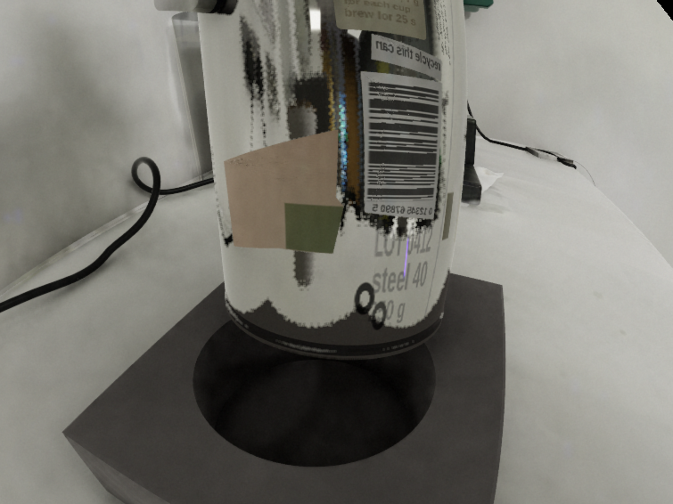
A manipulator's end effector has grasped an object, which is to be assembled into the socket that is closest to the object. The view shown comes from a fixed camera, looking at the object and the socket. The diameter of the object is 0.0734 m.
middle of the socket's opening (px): [314, 360]
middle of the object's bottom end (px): [334, 294]
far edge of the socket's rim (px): [316, 295]
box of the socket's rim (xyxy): [193, 295, 434, 465]
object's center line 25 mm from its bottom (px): [337, 222]
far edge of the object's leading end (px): [331, 255]
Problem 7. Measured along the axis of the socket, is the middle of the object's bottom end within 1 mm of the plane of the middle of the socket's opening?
no
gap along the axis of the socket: 8.9 mm
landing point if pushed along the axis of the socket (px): [334, 315]
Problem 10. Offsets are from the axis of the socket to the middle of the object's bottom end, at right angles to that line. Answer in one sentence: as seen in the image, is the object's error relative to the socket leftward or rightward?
Its error is rightward.
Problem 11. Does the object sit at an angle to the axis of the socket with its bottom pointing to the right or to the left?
left
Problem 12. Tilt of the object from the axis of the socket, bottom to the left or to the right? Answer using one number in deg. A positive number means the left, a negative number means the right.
3
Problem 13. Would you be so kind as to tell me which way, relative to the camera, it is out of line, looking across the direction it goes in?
Away from the camera
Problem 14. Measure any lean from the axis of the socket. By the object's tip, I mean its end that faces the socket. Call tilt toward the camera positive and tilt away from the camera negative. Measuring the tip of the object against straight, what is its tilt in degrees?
+5°
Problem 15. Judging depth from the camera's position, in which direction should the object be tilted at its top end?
Toward the camera's position
